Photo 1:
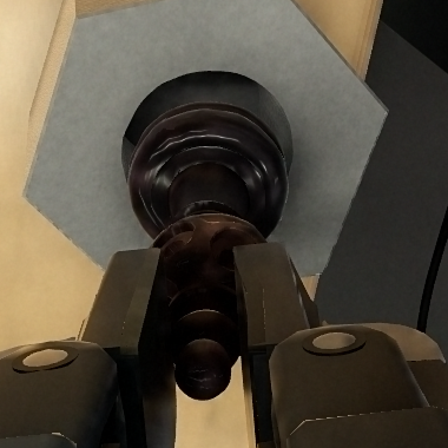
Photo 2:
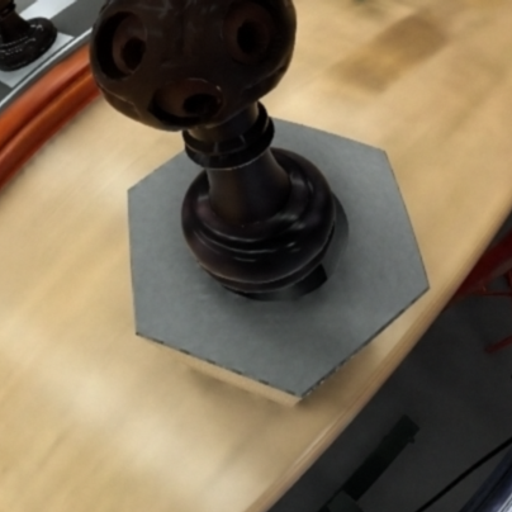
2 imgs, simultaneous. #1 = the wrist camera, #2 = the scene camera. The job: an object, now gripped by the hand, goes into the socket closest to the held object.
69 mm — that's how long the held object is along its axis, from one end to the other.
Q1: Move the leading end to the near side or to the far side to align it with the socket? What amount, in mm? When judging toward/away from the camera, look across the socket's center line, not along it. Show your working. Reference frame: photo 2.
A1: Photo 2: leading end at x=262, y=227, socket at x=270, y=227
Photo 1: leading end at x=208, y=172, socket at x=208, y=153
Let g be the gap along the axis, d the offset away from photo 2's camera, and s the offset to the right in photo 2
s ≈ -1.7 mm
In photo 2 it looks 0.0 mm out along the axis: 0.47 g + 0.88 d + 0.02 s = 0.0
In photo 1 it looks 3.1 mm out along the axis: 0.36 g - 0.9 d - 0.24 s = 3.1
Solving: g = 3.2 mm, d = -1.7 mm
Answer: 1.7 mm to the far side

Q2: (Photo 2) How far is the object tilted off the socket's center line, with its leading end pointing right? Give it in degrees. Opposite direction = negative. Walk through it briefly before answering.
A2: Leading end at x=262, y=227
30 mm back along its center line: x=223, y=117
If it were straight, that would be at x=252, y=123
The difference has a component of 28.5 px left
At about 7.77 px/mm, that's 28.5 / 7.77 = 3.7 mm
Its back end leans asin(3.7 / 30) = 7° that way, so its leading end points right
Answer: 7

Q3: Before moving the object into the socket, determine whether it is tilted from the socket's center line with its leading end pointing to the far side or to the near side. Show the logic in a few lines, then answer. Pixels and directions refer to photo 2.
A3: If it were straight, the object would be seen about 28° from end-on
It's seen about 32° from end-on
Its back end leans 32 - 28 = 4° to the far side, so its leading end points to the near side
Answer: Near side
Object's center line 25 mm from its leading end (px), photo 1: x=207, y=231
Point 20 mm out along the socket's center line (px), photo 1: x=224, y=194
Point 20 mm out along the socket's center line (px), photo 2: x=268, y=170
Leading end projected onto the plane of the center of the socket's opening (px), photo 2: x=262, y=235
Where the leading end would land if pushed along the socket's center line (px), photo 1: x=206, y=166

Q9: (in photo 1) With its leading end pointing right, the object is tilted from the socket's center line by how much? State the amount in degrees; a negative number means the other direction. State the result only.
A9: 8

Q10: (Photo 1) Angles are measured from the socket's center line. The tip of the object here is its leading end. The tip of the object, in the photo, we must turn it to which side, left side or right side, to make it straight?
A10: left
